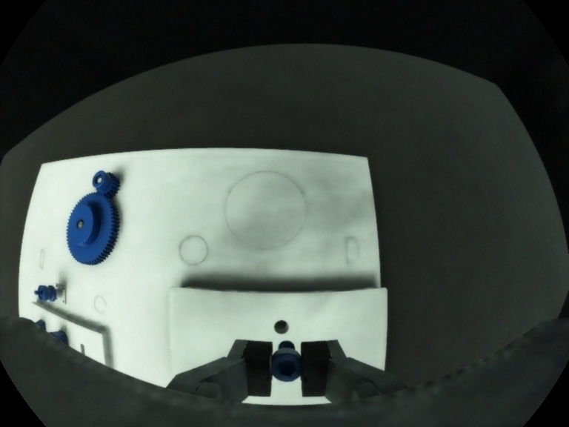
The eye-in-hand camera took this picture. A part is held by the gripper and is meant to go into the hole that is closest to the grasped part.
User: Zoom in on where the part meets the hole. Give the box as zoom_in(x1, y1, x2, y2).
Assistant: zoom_in(240, 300, 340, 400)
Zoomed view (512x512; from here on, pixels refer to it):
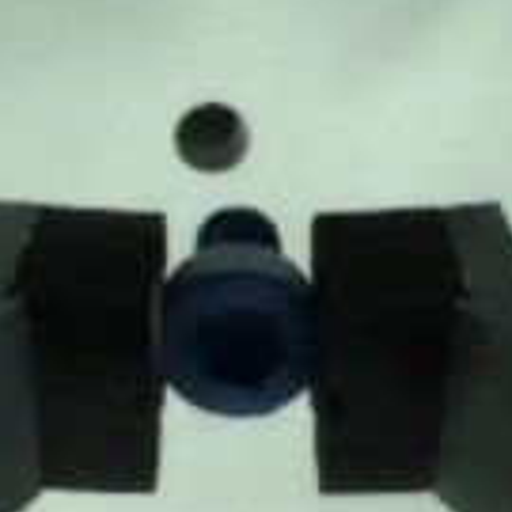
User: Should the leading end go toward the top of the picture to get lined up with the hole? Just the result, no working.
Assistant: Yes
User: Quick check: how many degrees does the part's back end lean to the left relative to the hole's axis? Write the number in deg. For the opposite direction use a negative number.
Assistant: +6
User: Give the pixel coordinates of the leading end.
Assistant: [237, 243]
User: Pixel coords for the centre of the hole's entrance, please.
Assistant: [212, 137]
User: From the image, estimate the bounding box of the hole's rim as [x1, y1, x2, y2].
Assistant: [176, 103, 249, 171]
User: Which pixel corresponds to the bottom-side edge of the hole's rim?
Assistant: [212, 172]
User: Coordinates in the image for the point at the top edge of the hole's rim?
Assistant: [212, 102]
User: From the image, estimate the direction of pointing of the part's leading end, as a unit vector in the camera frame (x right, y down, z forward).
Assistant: [0.02, 0.31, 0.95]
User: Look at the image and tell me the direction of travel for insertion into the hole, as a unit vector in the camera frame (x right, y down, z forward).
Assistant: [-0.09, 0.29, 0.95]
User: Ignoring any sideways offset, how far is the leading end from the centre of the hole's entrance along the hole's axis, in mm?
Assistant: Can't tell exactly when looking along the axis: roughly 26 to 41 mm. A look from the side would help.
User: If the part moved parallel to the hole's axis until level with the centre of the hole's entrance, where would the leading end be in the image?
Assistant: [211, 168]
